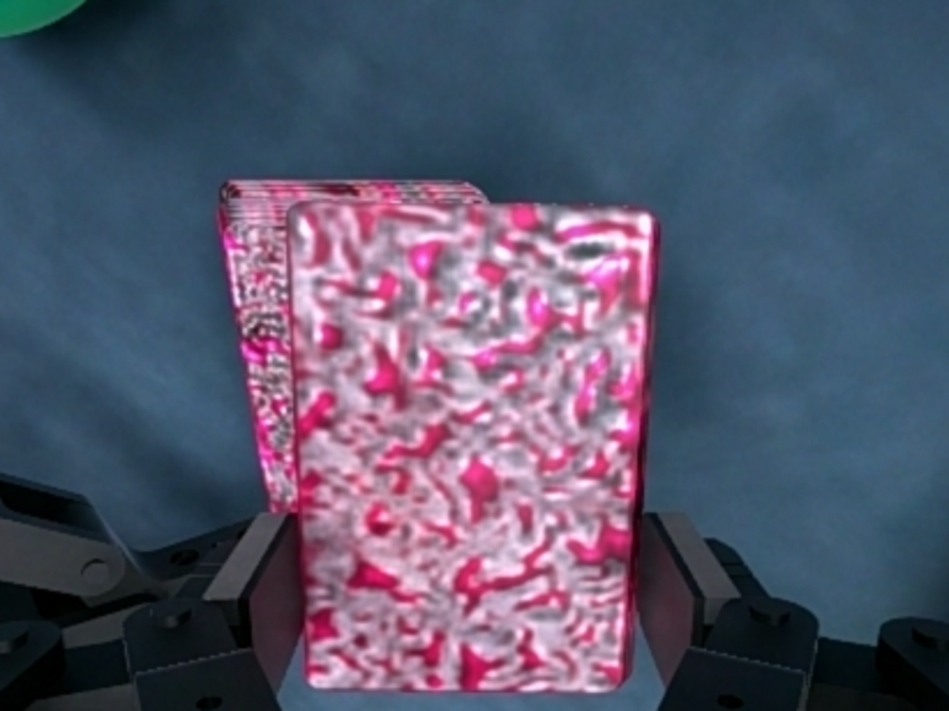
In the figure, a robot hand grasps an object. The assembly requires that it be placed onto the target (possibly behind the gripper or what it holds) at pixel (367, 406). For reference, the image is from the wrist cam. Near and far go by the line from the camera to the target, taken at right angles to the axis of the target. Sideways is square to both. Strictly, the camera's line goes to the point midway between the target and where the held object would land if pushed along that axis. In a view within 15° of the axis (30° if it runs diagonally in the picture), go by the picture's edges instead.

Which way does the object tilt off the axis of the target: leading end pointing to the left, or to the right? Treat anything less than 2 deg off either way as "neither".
left
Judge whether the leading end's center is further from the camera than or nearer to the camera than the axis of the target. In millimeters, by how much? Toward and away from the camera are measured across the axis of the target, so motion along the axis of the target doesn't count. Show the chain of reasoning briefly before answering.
Leading end at (477, 465), target at (367, 406)
Gap along the axis ≈ 46.1 mm
Pushed straight on, it lands at (507, 362)
Its miss has a component of 98.1 px nearer to the camera
Scale that way ≈ 3.86 px/mm
Offset = 98.1 / 3.86 = 25.4 mm
Answer: nearer, 25.4 mm
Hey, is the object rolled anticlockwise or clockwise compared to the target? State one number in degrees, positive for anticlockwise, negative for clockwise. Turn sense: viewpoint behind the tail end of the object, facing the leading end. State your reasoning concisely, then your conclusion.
Across its leading end, its midline runs from (310, 464) to (644, 465)
Matched to the target, that would run from (310, 467) to (645, 462)
So it's rolled about 1° clockwise
Answer: -1
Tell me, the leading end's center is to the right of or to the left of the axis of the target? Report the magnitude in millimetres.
right, 25.1 mm
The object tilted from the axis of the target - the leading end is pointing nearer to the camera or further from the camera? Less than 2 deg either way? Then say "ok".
further
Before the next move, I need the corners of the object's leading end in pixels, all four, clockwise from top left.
(297, 208), (661, 210), (631, 683), (321, 682)
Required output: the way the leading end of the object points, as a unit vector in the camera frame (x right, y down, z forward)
[0.00, -0.28, 0.96]
